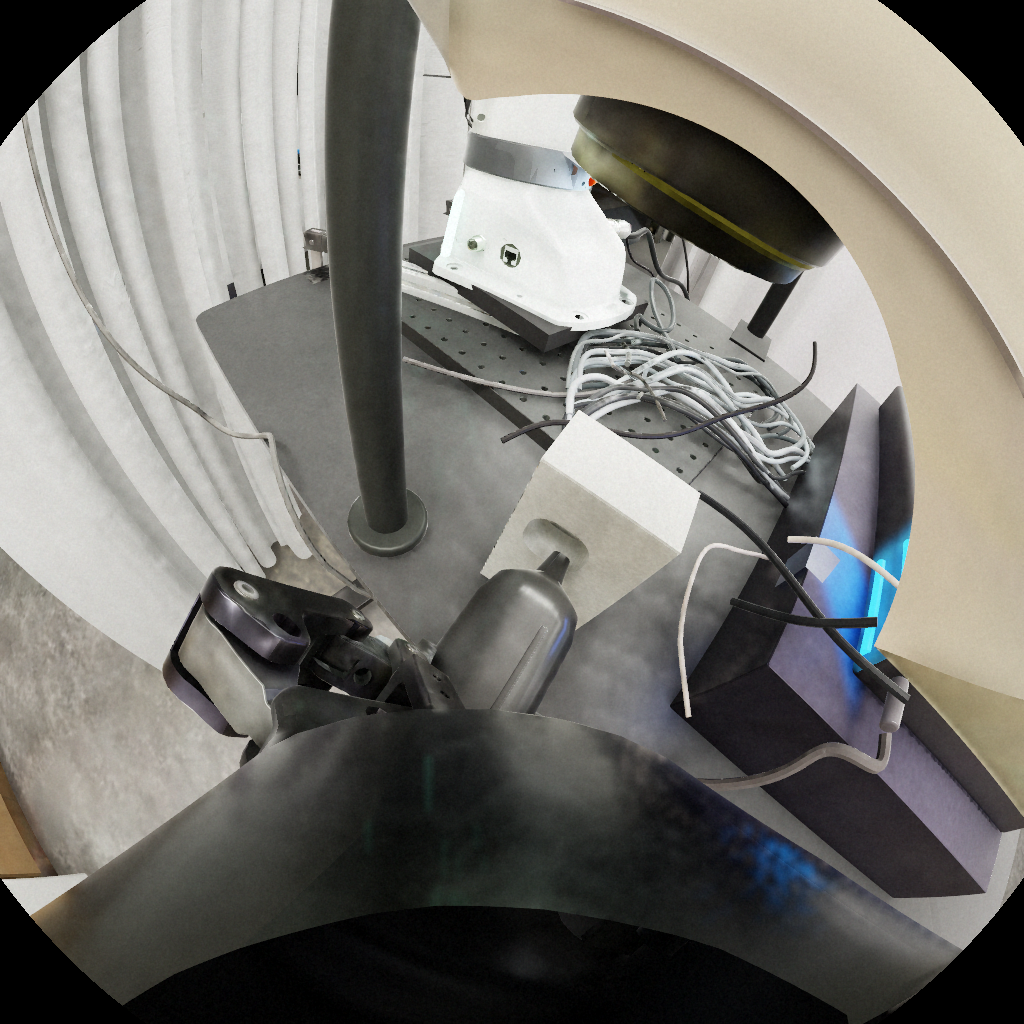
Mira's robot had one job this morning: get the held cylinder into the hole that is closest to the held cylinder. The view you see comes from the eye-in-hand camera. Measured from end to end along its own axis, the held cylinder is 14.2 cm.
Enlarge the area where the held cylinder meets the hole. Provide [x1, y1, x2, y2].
[380, 470, 680, 770]
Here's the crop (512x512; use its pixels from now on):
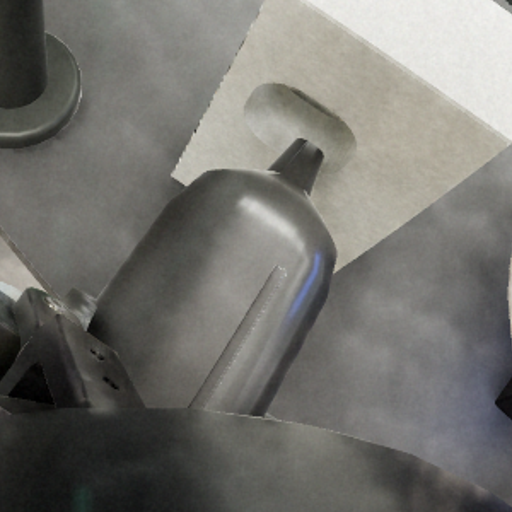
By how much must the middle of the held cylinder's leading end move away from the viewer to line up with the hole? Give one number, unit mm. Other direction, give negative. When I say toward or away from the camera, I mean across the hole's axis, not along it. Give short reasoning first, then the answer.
Leading end at (307, 150), hole at (298, 130)
Gap along the axis ≈ 2.8 mm
Pushed straight in, it lands at (312, 143)
Its miss has a component of 4.4 px away from the viewer
Scale that way ≈ 2.05 px/mm
Offset = 4.4 / 2.05 = 2.1 mm
=> -2.1
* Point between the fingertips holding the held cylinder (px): (152, 386)
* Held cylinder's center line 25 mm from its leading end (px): (263, 222)
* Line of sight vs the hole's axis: 56°
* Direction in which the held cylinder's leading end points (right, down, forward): [0.50, -0.67, 0.55]
